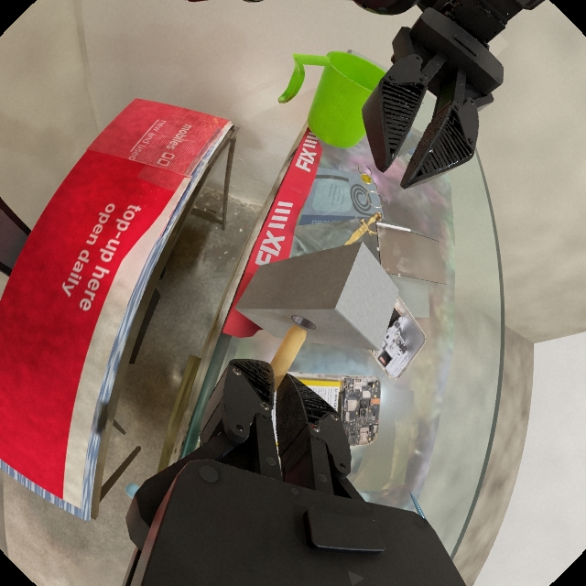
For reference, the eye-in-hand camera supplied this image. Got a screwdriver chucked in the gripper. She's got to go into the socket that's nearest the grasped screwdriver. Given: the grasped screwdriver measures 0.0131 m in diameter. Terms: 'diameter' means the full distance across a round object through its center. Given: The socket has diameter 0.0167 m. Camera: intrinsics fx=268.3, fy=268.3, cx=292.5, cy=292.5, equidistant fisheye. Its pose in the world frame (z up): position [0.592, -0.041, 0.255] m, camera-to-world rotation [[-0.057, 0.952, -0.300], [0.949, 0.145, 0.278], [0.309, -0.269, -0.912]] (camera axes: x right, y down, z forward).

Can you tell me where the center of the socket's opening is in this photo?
(303, 322)

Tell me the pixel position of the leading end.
(300, 328)

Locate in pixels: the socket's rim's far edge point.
(301, 325)

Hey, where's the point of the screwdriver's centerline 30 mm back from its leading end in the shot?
(279, 366)

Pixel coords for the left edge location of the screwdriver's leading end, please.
(293, 324)

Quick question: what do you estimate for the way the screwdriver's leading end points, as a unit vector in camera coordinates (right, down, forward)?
[0.48, -0.87, 0.15]

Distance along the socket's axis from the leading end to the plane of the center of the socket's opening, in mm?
3.8 mm

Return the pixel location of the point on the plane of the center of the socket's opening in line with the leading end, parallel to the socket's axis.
(302, 323)

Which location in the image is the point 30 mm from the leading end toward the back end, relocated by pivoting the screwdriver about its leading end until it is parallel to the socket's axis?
(281, 366)

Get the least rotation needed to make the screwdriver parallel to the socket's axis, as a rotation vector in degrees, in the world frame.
[-5, -13, 0]

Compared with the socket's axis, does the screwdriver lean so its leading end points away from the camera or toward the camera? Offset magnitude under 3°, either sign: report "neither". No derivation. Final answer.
toward

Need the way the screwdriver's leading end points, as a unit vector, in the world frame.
[-0.90, 0.37, 0.24]

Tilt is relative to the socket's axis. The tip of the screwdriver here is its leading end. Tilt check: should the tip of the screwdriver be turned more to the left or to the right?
left

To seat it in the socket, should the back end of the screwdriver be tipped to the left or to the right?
right
